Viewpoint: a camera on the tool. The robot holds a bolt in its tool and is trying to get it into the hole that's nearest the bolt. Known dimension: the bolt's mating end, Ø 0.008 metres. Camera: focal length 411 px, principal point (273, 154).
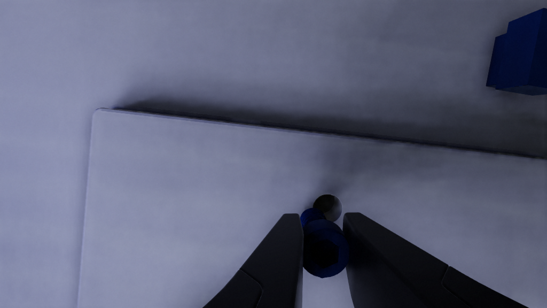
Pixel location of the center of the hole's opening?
(327, 208)
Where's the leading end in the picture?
(312, 220)
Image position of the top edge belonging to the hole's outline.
(327, 194)
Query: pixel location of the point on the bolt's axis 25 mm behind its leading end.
(323, 248)
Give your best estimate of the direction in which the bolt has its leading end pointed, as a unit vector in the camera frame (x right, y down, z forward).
[-0.01, -0.12, 0.99]
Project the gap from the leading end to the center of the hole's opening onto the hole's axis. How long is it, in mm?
Hard to tell when looking along the axis: about 0 to 5 mm. A look from the side would settle it.
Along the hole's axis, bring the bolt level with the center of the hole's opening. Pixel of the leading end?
(312, 219)
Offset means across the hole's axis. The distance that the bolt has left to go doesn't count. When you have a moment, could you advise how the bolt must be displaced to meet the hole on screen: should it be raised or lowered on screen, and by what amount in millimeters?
Raised, 3 mm
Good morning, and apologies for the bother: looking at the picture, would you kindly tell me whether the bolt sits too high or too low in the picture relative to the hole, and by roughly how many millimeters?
Too low, by 3 mm
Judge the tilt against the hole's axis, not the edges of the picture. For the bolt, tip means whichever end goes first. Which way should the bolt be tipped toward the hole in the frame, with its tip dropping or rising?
dropping
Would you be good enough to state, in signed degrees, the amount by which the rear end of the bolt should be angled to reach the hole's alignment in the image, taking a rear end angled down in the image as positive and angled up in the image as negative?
-3°
